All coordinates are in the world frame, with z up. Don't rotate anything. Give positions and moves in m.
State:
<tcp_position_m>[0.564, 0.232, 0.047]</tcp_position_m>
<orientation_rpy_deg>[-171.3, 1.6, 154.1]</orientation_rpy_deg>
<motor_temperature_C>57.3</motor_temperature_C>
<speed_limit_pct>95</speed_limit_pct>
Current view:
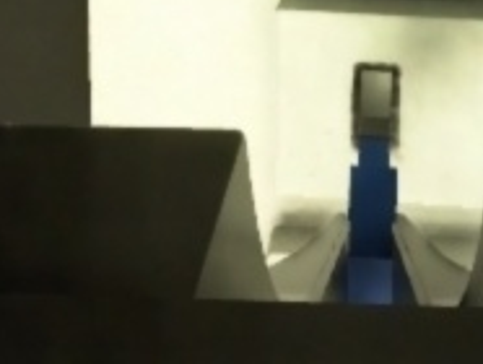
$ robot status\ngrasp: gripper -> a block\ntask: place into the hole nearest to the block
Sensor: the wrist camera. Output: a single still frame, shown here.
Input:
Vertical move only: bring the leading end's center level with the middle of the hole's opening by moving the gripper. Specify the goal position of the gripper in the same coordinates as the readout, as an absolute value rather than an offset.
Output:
[0.564, 0.232, 0.028]

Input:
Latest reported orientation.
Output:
[-171.3, 1.6, 154.1]

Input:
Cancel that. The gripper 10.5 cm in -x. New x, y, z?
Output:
[0.459, 0.232, 0.047]
